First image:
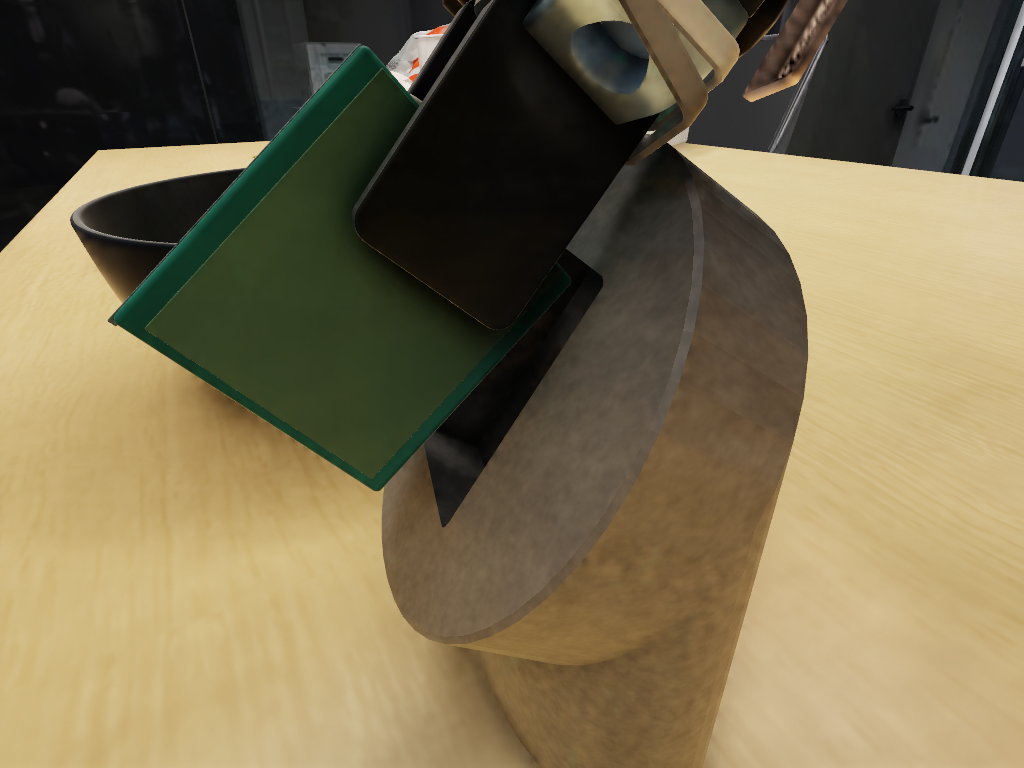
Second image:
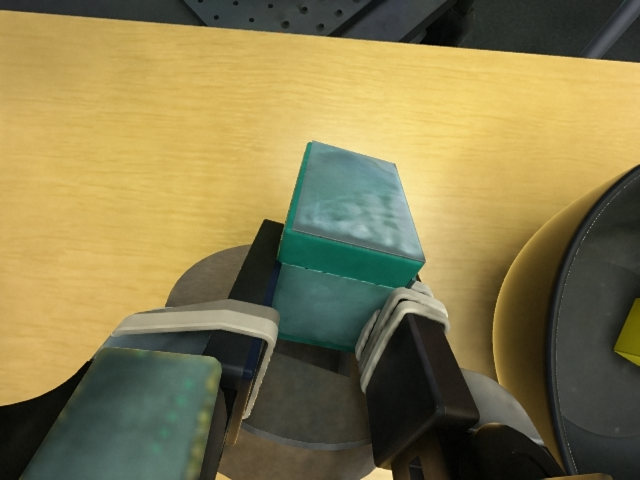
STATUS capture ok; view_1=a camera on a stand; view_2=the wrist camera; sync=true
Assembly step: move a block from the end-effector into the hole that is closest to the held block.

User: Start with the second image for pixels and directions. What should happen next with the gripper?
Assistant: Swing the block's tail end 16° away from the camera, pivoting on its leading end. Roll it 9° clockwise, as seen from its tail end. Shift the block 1.8 mm towards the camera. Then slide it straight in.
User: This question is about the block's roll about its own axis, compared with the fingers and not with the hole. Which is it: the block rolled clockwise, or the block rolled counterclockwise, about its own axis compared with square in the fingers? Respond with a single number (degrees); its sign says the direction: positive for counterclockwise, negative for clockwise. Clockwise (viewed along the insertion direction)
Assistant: +1
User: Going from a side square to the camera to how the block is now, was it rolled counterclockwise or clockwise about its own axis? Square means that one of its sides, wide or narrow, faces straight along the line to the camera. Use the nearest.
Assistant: counterclockwise
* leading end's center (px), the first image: [453, 360]
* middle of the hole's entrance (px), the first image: [493, 367]
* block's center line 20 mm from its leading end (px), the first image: [352, 271]
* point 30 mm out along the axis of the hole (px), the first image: [308, 283]
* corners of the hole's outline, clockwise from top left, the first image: [537, 226], [607, 279], [442, 531], [419, 425]
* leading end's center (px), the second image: [316, 287]
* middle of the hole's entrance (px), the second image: [308, 305]
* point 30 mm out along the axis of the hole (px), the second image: [336, 221]
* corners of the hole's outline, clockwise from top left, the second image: [282, 260], [355, 284], [349, 377], [235, 338]
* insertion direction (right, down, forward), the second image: [-0.28, 0.87, 0.41]
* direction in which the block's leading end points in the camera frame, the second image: [-0.25, 0.72, 0.65]
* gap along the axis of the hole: 6.4 mm
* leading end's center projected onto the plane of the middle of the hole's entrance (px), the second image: [310, 302]
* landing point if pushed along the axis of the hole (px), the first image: [487, 375]
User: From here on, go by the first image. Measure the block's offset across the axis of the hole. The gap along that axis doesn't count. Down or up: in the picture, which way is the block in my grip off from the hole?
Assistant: down
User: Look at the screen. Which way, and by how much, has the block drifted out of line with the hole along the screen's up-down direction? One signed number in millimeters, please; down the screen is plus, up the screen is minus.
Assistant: +1.5 mm
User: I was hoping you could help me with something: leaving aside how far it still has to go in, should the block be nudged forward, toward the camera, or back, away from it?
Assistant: forward
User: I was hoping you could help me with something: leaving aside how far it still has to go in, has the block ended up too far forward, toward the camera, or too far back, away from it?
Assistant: back
